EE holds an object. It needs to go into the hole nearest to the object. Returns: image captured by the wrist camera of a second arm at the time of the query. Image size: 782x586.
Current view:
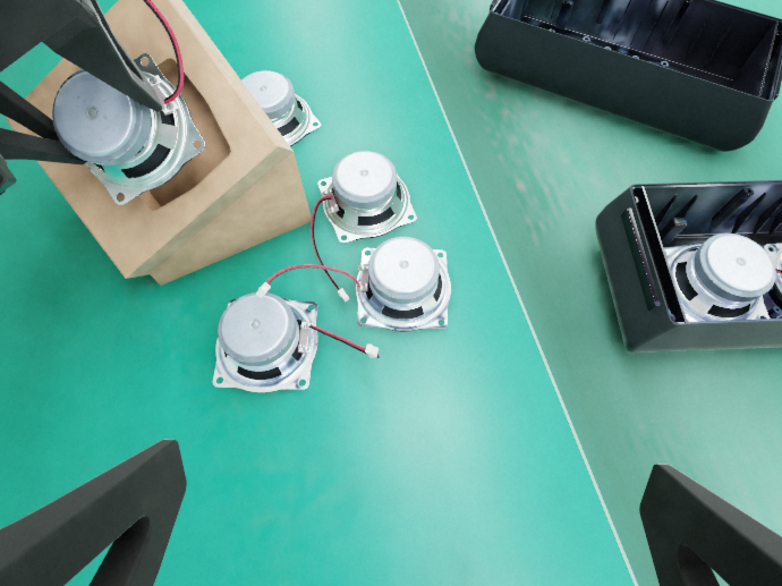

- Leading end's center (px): (136, 131)
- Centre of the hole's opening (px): (161, 136)
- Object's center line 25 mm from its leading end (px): (106, 119)
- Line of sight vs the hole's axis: 35°
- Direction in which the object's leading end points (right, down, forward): [0.07, -0.06, 1.00]
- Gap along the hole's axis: 17 mm
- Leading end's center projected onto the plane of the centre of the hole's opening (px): (156, 136)
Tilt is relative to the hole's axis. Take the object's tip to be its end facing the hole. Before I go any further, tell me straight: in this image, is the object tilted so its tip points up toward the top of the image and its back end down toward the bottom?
No
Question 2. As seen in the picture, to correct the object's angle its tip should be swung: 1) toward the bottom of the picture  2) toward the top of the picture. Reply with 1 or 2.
2
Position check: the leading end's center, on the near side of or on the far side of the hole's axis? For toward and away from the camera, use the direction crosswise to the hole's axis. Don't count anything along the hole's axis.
Far side
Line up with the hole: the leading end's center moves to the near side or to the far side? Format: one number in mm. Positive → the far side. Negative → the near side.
-3
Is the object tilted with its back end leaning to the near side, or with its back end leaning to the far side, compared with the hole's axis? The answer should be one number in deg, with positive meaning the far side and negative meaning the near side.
-4
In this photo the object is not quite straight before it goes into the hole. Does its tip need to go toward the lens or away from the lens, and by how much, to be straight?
Toward the lens, 4°
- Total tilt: 7°
